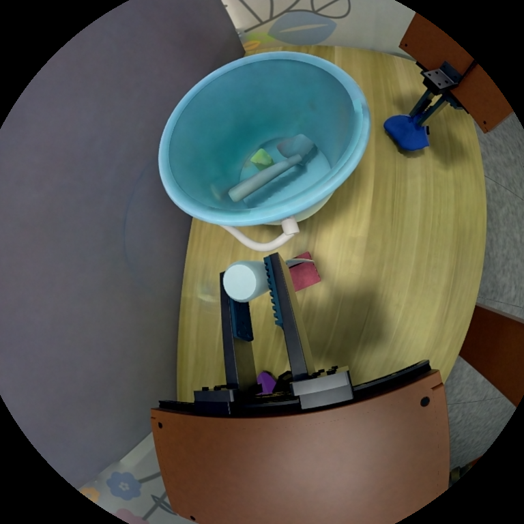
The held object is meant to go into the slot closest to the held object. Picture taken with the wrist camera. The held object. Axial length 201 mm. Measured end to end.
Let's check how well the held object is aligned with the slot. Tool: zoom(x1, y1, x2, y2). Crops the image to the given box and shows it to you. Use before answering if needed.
zoom(250, 230, 350, 330)
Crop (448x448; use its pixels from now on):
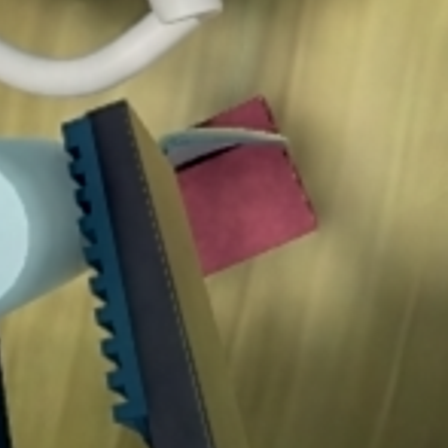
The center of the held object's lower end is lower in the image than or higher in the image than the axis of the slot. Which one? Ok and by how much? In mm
0.7 mm higher
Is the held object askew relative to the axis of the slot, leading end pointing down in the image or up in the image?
Down
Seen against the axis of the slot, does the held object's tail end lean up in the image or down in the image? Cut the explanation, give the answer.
Up
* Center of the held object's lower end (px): (183, 159)
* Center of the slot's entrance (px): (179, 161)
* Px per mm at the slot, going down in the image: 3.0
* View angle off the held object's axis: 8 degrees
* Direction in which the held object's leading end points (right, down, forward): [0.28, 0.00, 0.96]
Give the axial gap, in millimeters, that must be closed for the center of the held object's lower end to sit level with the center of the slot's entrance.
Hard to tell from nearly end-on: about 0 to 9 mm. A side view would help.
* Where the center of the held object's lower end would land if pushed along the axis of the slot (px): (184, 159)
